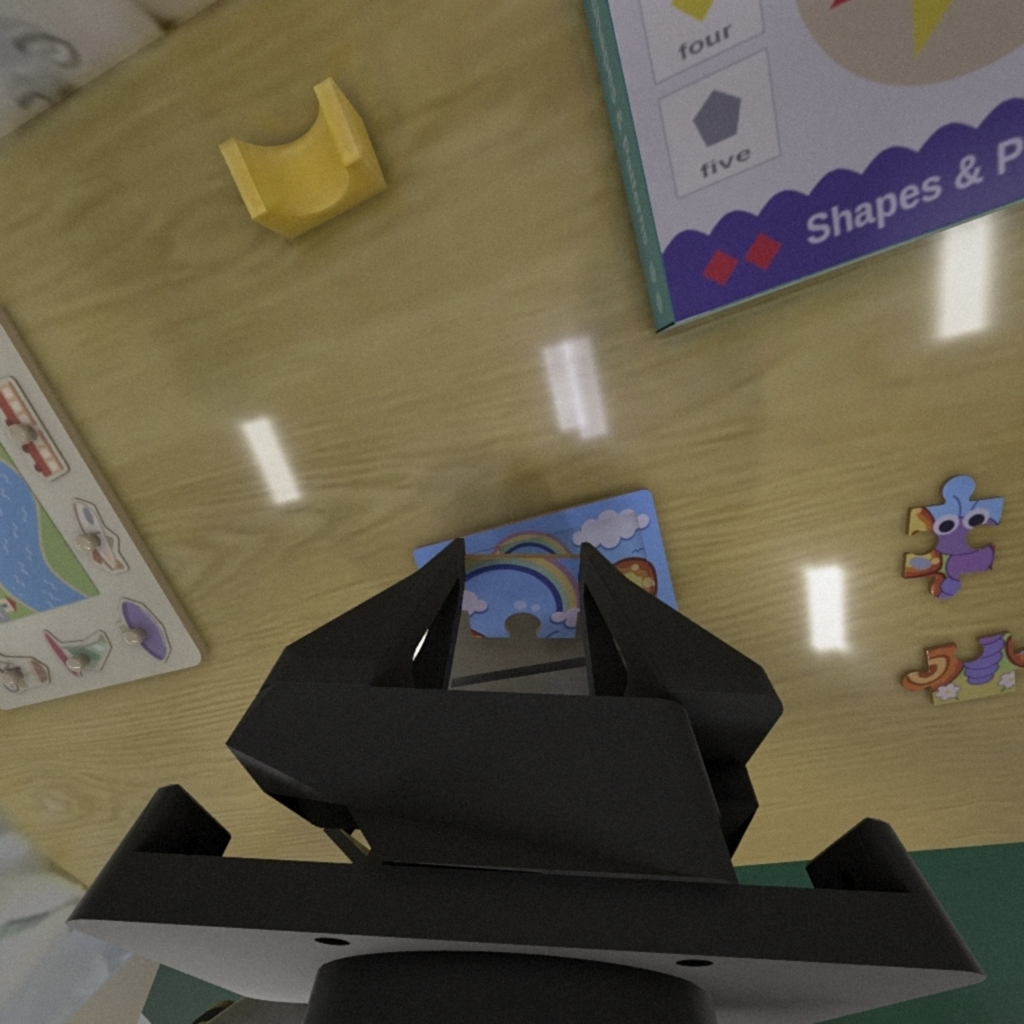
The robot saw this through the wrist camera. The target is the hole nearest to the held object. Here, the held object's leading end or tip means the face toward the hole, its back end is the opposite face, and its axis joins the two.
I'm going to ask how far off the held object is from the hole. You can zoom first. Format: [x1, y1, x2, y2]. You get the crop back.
[340, 400, 670, 730]
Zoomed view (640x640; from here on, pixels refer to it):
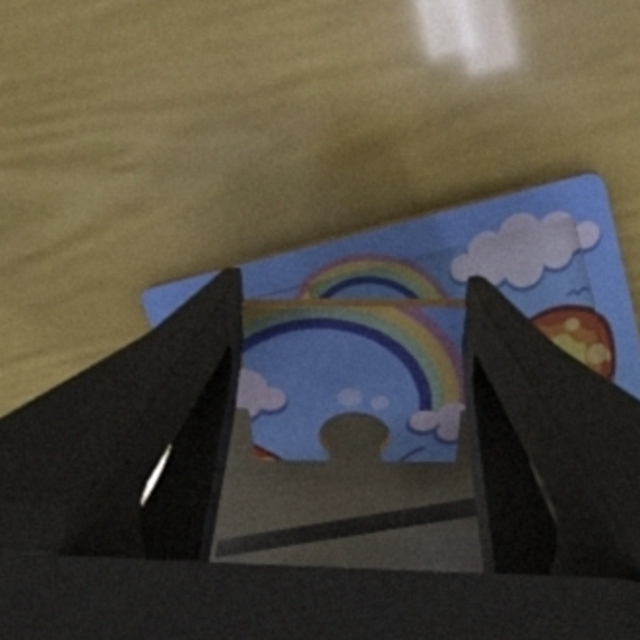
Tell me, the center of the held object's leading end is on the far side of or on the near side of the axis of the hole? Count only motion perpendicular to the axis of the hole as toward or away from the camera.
Far side
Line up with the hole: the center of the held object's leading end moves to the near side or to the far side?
Near side
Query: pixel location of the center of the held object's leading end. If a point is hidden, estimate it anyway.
(355, 456)
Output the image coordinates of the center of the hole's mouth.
(375, 523)
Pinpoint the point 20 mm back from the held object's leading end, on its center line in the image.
(353, 389)
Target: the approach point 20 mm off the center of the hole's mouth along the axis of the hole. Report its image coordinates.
(348, 464)
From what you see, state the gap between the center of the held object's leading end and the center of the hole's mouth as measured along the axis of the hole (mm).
14.0
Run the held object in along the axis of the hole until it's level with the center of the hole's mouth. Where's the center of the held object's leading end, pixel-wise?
(373, 496)
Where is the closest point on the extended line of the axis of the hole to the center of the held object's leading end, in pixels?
(356, 483)
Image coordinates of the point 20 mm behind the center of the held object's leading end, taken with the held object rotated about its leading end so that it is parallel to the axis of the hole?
(325, 393)
